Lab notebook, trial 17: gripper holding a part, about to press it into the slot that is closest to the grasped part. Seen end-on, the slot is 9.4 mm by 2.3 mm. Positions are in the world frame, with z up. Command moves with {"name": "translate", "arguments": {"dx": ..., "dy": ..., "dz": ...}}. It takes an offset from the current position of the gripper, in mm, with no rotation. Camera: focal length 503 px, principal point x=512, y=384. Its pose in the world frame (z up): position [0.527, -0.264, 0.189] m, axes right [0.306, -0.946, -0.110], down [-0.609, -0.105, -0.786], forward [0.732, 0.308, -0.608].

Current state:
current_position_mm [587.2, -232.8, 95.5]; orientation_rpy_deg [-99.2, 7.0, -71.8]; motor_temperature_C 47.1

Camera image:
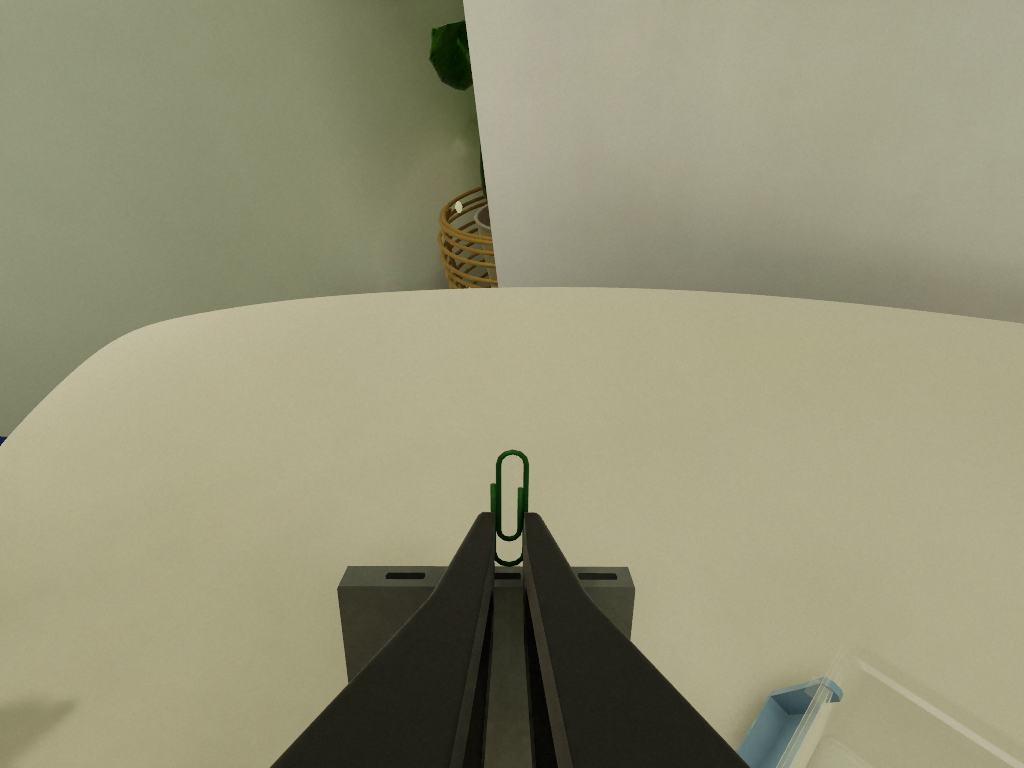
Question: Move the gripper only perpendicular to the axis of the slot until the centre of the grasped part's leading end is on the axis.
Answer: {"name": "translate", "arguments": {"dx": 2.9, "dy": 2.9, "dz": -1.1}}
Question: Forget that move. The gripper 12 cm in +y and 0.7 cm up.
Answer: {"name": "translate", "arguments": {"dx": 0.0, "dy": 120.0, "dz": 7.0}}
